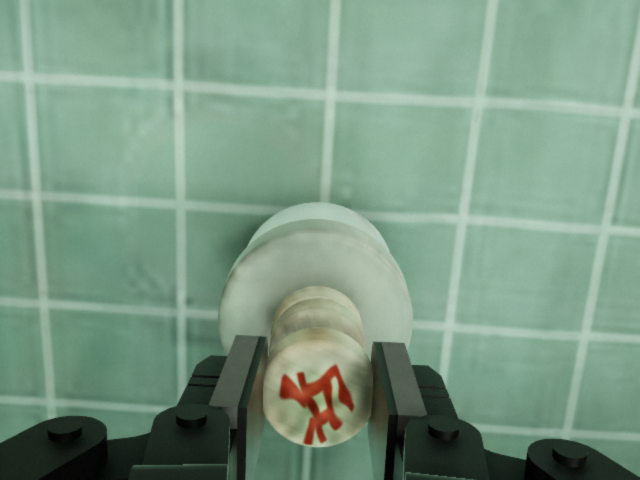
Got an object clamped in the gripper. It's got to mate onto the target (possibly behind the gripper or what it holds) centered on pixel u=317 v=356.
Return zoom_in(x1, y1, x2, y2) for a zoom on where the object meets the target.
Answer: zoom_in(220, 180, 500, 460)
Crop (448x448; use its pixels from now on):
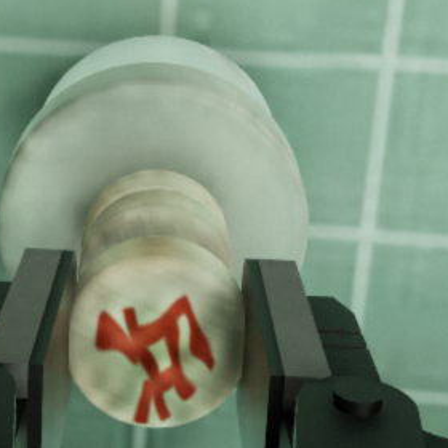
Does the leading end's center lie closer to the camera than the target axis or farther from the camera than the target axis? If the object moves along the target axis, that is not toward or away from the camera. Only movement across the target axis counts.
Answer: Closer
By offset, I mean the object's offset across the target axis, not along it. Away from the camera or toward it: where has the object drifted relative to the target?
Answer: Toward it
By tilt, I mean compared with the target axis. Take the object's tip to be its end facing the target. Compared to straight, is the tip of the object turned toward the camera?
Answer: No
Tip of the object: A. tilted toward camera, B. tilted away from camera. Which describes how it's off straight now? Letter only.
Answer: B
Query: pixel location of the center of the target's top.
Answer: (155, 282)
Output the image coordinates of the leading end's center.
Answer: (157, 315)
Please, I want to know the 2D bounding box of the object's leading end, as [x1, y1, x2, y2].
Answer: [69, 232, 245, 395]
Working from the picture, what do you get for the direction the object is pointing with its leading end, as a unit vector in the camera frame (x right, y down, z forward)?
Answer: [0.01, -0.24, 0.97]
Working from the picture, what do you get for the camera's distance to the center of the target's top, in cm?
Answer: 18.1 cm
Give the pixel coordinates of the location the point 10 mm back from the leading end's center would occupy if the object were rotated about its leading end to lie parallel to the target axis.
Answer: (156, 351)
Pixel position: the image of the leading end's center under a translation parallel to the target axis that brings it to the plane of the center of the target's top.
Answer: (159, 257)
